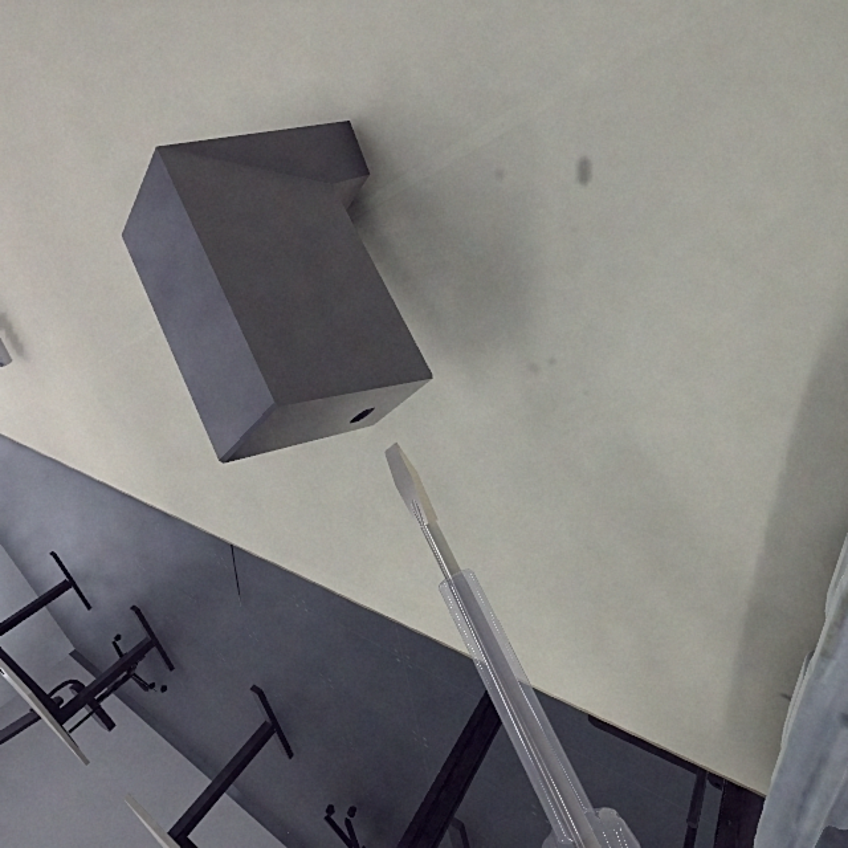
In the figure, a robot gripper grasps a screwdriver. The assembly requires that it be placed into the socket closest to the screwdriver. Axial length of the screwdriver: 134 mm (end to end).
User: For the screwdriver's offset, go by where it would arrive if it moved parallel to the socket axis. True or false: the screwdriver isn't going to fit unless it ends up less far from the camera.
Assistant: True
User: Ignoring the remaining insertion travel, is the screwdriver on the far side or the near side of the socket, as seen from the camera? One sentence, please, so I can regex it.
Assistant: It is on the far side.
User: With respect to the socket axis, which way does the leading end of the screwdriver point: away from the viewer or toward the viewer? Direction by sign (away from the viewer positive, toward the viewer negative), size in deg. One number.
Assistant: 5
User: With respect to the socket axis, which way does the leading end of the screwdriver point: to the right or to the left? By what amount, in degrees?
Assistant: 0 degrees
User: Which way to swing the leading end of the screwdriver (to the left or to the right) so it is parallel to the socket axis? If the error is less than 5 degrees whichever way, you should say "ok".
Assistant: ok
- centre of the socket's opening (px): x=362, y=415
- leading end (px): x=390, y=447
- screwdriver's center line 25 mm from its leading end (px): x=460, y=589
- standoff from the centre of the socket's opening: 6.5 mm
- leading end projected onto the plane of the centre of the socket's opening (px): x=373, y=412
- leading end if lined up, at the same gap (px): x=379, y=450
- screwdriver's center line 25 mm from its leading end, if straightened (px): x=461, y=588
